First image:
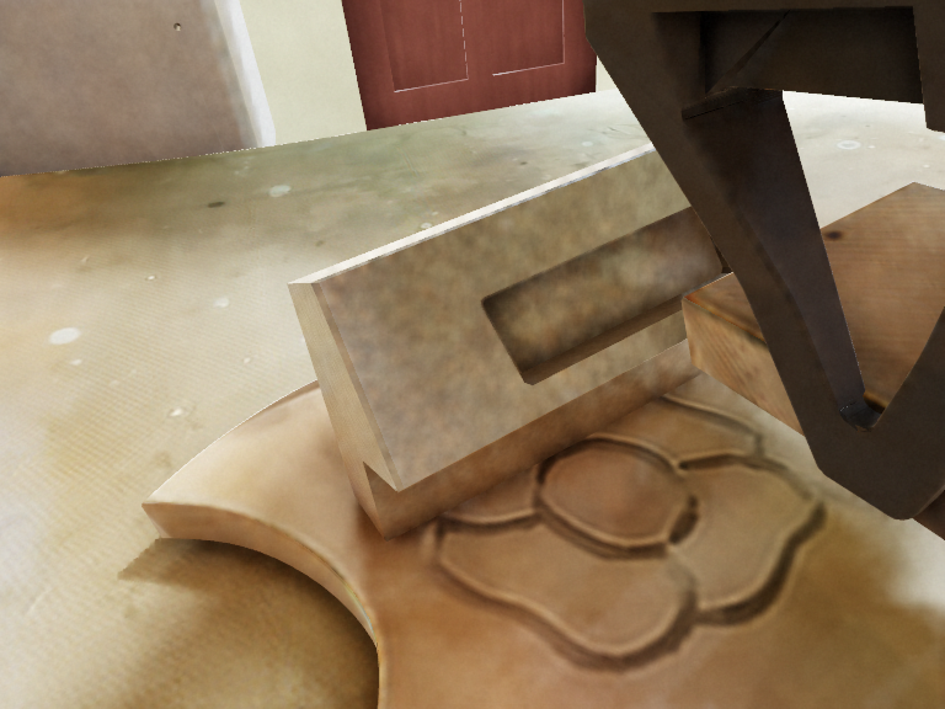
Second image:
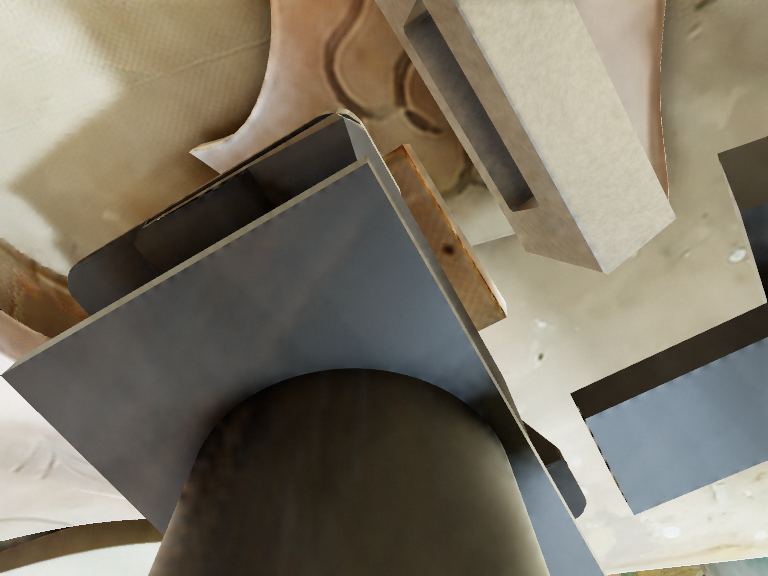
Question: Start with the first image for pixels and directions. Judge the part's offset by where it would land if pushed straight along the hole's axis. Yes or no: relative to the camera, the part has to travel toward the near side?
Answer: Yes
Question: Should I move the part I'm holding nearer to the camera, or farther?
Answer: I should move it nearer.
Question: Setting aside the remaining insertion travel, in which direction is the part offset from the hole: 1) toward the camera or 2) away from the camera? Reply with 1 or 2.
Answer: 2
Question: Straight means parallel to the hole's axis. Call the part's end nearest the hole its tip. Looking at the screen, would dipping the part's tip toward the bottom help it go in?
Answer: Yes
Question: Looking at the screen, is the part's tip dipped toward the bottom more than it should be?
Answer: No
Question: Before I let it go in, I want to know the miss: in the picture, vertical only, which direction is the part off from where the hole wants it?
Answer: Up
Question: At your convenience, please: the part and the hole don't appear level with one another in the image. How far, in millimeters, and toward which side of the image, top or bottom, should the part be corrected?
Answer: Toward the bottom, 2.2 mm
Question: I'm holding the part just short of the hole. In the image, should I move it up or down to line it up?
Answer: down
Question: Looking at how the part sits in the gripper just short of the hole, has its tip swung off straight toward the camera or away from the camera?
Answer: Its tip has swung 7° toward the camera.
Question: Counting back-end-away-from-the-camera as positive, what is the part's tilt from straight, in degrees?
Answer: 7 degrees
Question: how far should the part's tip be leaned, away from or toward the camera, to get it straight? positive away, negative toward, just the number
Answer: +7°
